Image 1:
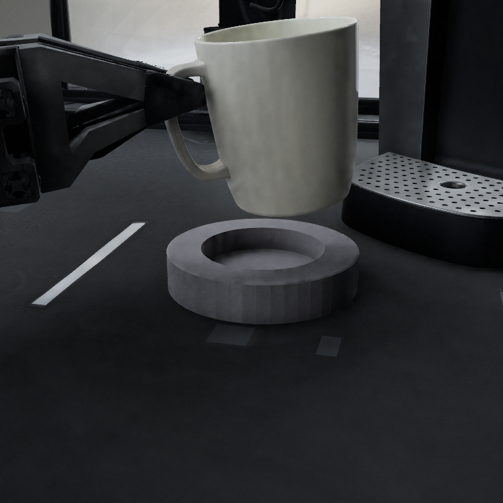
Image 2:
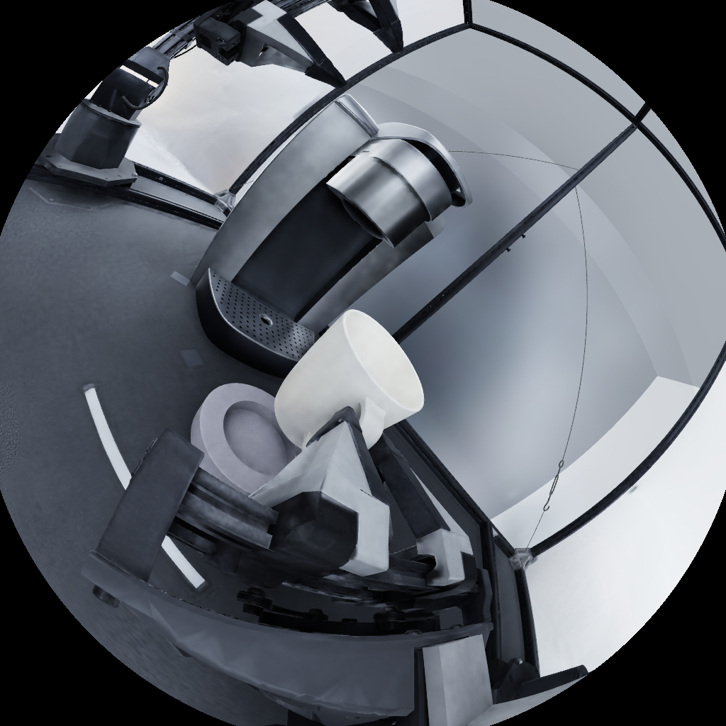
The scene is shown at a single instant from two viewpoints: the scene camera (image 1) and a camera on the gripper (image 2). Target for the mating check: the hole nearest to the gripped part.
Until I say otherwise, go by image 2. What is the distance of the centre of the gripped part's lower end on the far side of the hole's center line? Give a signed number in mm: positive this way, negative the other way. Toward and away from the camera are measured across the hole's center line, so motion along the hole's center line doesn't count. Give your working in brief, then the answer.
Image 2: leading end at [304, 418], hole at [261, 435]
Image 1: leading end at [292, 197], hole at [262, 246]
Let g be the gap along the axis, d the offset away from image 2's camera, and s the offset downward in image 2
s ≈ 13.2 mm
In image 2 it looks 34.9 mm out along the axis: 0.71 g + 0.7 d - 0.03 s = 34.9
In image 1 it looks 15.6 mm across the axis (right is positive): 1.0 d - 0.07 s = 15.6
Solving: g = 33.4 mm, d = 16.5 mm
Answer: 16.5
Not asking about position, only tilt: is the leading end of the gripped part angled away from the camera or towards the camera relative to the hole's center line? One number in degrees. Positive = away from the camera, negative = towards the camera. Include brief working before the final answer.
If it were straight, the gripped part would be seen about 55° from end-on
It's seen about 49° from end-on
Its back end leans 55 - 49 = 6° towards the camera, so its leading end points away from the camera
Answer: 6
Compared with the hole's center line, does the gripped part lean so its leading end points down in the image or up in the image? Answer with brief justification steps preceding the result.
Leading end at [304, 418]
50 mm back along its center line: [347, 386]
If it were straight, that would be at [347, 380]
The difference has a component of 4.4 px down in the image
At about 1.4 px/mm, that's 4.4 / 1.4 = 3.1 mm
Its back end leans asin(3.1 / 50) = 4° that way, so its leading end points up in the image
Answer: up
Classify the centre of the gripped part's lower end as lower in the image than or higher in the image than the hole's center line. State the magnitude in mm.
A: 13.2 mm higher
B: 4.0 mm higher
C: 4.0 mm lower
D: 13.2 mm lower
D
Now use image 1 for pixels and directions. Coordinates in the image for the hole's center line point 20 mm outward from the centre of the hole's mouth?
[262, 213]
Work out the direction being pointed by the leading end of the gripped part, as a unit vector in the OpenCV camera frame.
[0.12, 0.91, 0.39]
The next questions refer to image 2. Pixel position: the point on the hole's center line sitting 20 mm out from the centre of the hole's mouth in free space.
[274, 423]
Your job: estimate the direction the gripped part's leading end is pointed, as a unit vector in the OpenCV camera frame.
[-0.73, 0.56, 0.41]
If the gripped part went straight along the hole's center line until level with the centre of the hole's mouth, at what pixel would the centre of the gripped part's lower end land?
[281, 438]
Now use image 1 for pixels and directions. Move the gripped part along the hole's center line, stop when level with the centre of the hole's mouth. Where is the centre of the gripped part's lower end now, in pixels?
[291, 256]
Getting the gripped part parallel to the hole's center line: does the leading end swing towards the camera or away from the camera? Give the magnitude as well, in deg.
towards, 3 degrees
